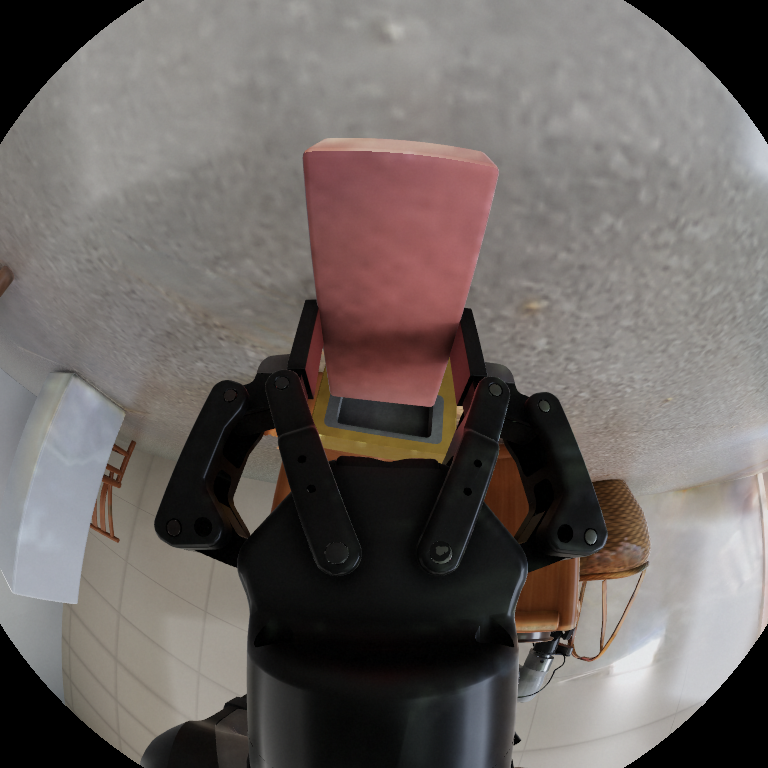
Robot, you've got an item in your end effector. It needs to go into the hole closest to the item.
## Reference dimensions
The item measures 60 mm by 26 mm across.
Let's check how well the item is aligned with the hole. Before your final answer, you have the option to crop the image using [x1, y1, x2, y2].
[200, 90, 640, 530]
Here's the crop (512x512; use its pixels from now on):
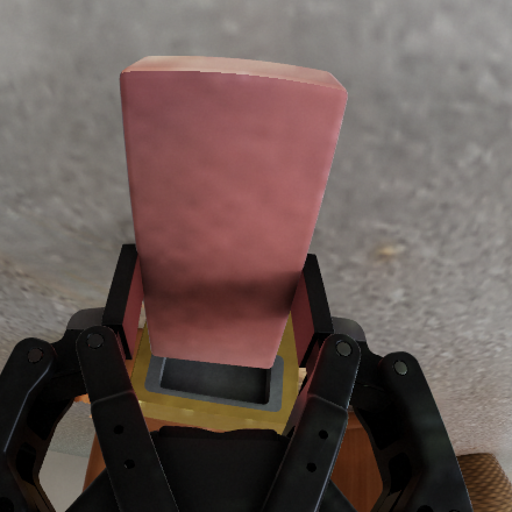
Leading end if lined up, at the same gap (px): [223, 347]
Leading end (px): [213, 343]
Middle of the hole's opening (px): [216, 372]
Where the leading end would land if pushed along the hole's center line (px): [208, 369]
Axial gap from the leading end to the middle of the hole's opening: 30.7 mm

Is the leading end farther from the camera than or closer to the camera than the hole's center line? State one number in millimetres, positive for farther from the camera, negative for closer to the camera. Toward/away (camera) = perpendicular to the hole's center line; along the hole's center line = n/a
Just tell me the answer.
0.9

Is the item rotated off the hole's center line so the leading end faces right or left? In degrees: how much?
Right, 5°
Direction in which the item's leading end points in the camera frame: [-0.05, 0.59, 0.80]

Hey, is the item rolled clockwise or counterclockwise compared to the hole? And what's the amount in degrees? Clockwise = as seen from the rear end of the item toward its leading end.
Counterclockwise, 1°

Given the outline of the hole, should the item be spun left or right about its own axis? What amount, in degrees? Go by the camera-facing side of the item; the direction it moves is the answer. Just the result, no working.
Left, 1°

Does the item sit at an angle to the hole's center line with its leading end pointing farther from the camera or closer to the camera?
Closer
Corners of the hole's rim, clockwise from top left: [167, 341], [272, 359], [268, 405], [157, 387]
